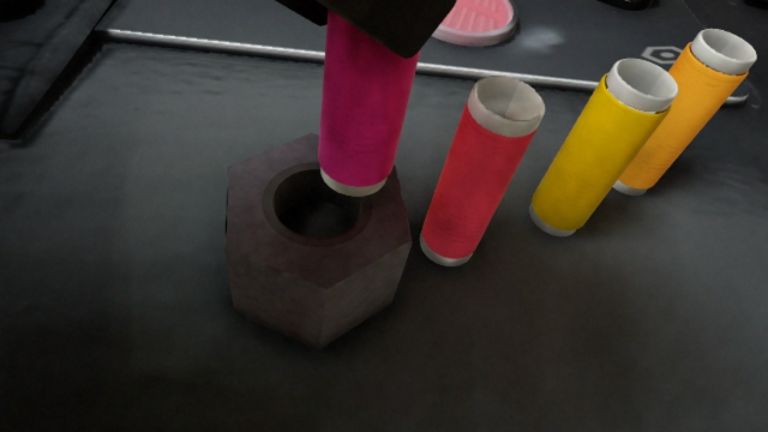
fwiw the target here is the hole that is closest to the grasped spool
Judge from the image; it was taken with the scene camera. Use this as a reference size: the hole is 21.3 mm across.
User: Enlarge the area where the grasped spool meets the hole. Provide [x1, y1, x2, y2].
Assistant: [200, 0, 520, 320]
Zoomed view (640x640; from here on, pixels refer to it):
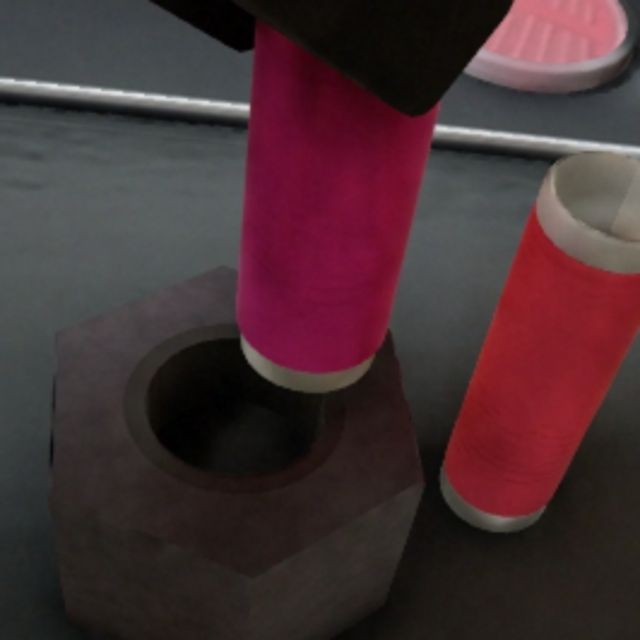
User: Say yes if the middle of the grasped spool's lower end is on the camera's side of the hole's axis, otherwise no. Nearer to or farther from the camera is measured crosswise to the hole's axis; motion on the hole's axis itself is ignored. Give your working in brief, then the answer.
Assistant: Lower end at (307, 343), hole at (236, 403)
Gap along the axis ≈ 0.9 mm
Pushed straight in, it lands at (307, 348)
Its miss has a component of 63.1 px away from the camera
Scale that way ≈ 6.08 px/mm
Offset = 63.1 / 6.08 = 10.4 mm
Final answer: No
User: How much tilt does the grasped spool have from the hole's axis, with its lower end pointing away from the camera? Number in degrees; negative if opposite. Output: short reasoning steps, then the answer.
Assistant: Lower end at (307, 343)
30 mm back along its center line: (337, 146)
If it were straight, that would be at (339, 147)
The difference has a component of 0.1 px towards the camera
At about 5.86 px/mm, that's 0.1 / 5.86 = 0.0 mm
Its upper end leans asin(0.0 / 30) = 0° that way
Final answer: 0
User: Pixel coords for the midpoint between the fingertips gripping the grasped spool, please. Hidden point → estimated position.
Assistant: (365, 28)
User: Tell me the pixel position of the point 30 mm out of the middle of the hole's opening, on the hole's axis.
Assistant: (253, 207)
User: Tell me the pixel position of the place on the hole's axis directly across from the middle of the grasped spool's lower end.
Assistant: (236, 398)
